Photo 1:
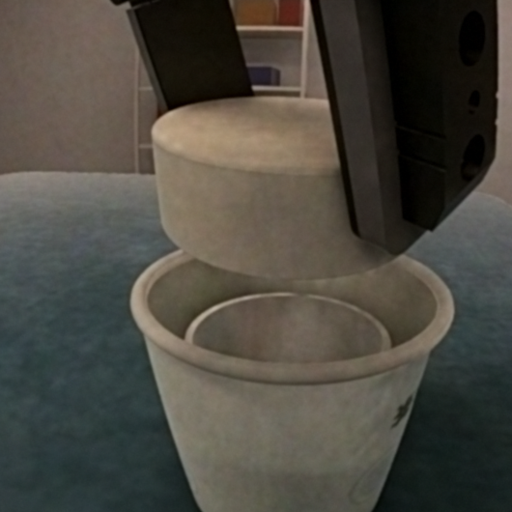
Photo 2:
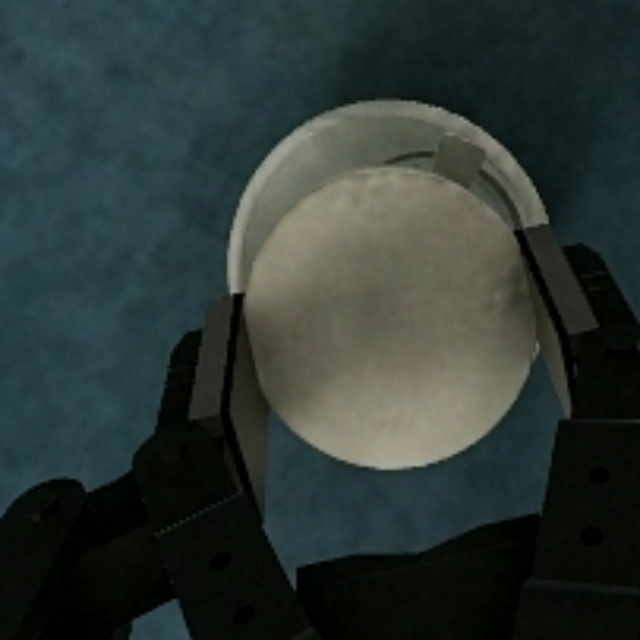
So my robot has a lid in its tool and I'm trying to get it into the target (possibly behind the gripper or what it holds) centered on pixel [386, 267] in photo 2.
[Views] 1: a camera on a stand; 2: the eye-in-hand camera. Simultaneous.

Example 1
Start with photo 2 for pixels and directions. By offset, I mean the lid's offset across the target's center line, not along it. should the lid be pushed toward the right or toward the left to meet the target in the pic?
toward the left

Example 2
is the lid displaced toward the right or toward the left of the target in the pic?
toward the right

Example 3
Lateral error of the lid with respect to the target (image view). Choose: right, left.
Right

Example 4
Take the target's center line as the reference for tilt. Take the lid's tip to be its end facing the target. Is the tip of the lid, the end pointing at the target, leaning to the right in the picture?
No

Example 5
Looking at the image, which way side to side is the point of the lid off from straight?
Left

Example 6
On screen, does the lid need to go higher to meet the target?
Yes

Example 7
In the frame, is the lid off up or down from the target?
down

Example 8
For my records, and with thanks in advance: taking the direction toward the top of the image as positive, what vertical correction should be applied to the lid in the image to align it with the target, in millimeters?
+3.0 mm

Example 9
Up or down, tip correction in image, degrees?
Down 4°
